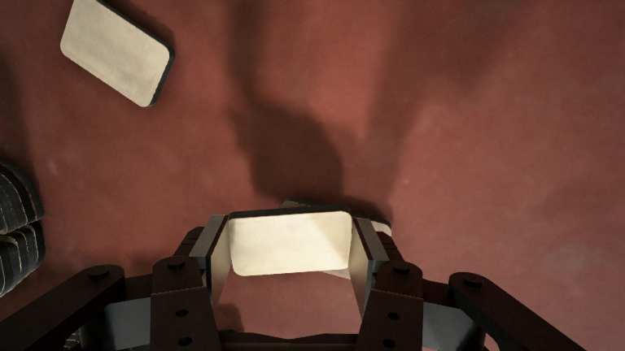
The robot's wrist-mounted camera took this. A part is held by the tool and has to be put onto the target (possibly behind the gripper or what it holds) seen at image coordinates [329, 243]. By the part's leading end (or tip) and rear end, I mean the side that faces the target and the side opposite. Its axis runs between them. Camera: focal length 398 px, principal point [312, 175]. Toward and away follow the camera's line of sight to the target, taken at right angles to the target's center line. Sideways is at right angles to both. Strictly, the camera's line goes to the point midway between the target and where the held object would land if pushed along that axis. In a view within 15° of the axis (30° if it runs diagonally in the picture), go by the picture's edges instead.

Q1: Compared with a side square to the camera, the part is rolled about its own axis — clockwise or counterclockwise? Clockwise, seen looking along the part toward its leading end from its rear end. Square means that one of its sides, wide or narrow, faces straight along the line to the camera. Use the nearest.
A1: counterclockwise
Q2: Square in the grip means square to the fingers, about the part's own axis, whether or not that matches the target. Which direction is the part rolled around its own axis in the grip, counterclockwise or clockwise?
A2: counterclockwise
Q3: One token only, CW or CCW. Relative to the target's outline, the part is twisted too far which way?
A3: CCW
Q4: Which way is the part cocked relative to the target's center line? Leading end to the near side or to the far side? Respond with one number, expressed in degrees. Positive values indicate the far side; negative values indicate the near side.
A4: -6
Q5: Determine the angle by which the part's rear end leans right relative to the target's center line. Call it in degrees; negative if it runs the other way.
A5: 20
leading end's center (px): [290, 237]
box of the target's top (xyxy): [271, 198, 394, 287]
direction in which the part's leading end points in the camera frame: [-0.03, -0.50, 0.87]
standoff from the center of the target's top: 11.5 mm
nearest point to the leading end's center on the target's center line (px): [323, 255]
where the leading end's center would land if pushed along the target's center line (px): [298, 226]
